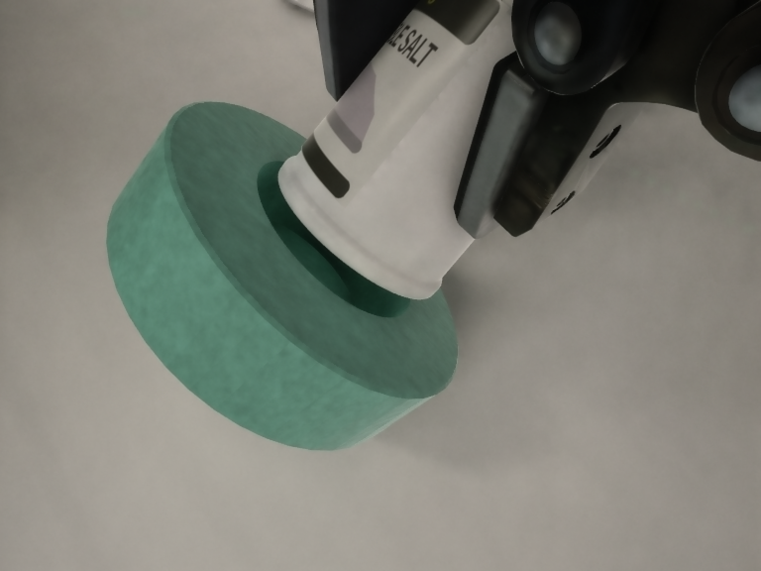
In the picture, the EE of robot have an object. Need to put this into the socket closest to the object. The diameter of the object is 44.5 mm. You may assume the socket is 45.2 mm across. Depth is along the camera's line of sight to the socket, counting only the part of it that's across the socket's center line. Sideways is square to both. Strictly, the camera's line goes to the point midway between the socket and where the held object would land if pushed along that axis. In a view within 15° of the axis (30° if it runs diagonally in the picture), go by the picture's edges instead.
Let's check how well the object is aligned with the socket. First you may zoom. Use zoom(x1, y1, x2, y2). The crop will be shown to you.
zoom(150, 0, 560, 410)
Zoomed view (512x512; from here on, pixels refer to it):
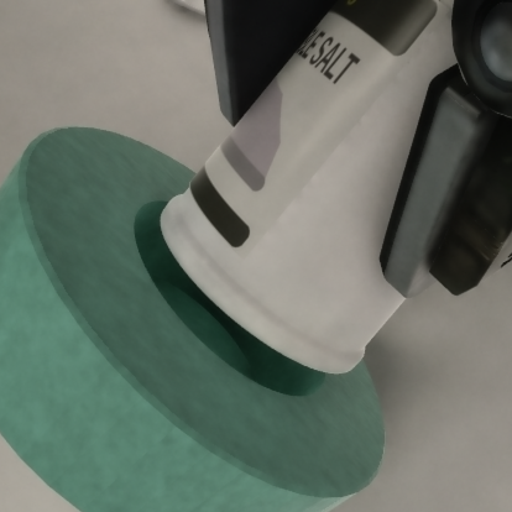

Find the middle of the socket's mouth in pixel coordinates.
[240, 294]

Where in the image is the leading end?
[260, 291]

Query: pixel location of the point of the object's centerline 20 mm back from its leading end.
[332, 206]

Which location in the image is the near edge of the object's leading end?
[229, 321]

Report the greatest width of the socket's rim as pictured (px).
254 px

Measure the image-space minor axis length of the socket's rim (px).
100 px

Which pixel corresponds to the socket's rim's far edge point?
[270, 267]

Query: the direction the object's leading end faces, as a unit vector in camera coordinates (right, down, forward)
[-0.64, 0.69, 0.34]

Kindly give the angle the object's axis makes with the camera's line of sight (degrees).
73°

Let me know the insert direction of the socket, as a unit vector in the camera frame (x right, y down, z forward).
[-0.70, 0.59, 0.40]

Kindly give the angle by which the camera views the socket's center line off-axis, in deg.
67°

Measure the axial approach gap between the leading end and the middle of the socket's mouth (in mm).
2.4 mm

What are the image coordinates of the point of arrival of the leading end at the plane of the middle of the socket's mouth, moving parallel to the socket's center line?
[251, 299]

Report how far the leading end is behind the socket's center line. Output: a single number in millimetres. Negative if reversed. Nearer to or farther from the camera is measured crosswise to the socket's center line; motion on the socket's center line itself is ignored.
2.4

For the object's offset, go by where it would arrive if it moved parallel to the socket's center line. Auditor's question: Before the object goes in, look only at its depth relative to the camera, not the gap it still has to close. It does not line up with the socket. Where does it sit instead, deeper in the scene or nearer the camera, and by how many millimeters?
Deeper in the scene, 2.4 mm

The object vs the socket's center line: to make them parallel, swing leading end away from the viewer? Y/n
Yes

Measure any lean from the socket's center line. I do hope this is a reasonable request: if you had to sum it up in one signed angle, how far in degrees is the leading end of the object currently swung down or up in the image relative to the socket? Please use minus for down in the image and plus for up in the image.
-6°

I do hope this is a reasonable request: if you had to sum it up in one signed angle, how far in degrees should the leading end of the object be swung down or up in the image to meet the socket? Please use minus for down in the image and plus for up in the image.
+6°
